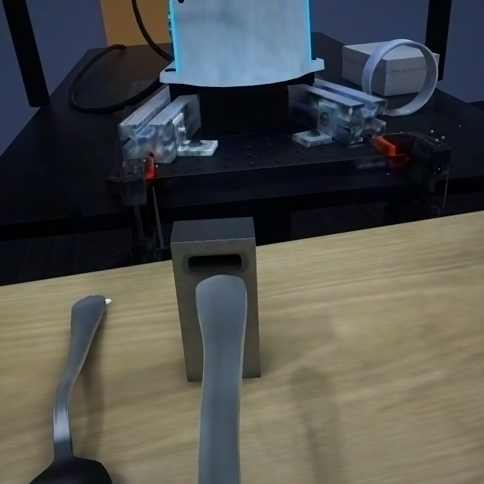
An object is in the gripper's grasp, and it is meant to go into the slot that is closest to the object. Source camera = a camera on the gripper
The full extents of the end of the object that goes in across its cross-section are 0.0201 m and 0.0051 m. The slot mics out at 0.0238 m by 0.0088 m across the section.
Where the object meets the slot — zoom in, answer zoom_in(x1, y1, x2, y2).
zoom_in(90, 200, 310, 420)
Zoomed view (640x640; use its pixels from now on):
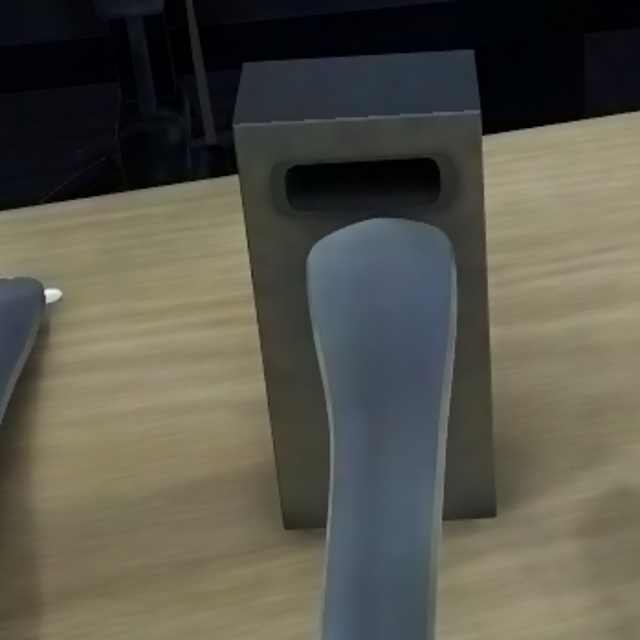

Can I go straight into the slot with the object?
Not yet. Roll the object 2 deg clockwise, as seen from its rear end. Move the object 3 mm left and 4 mm farther from the camera. Then push it straight in.

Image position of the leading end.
(380,226)

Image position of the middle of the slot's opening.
(363,186)

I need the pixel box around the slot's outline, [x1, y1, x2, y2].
[282, 156, 442, 214]

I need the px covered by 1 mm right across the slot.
6.5

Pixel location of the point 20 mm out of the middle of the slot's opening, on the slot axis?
(361,258)

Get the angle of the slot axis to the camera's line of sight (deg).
31 deg

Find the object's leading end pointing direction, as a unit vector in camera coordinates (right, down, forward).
[-0.04, -0.47, 0.88]

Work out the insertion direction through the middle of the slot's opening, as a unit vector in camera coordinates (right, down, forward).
[-0.03, -0.47, 0.88]

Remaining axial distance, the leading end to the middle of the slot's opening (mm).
18 mm

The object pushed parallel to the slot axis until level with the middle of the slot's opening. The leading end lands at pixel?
(380,161)

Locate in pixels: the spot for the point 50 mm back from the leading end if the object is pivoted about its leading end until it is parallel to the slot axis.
(379,464)
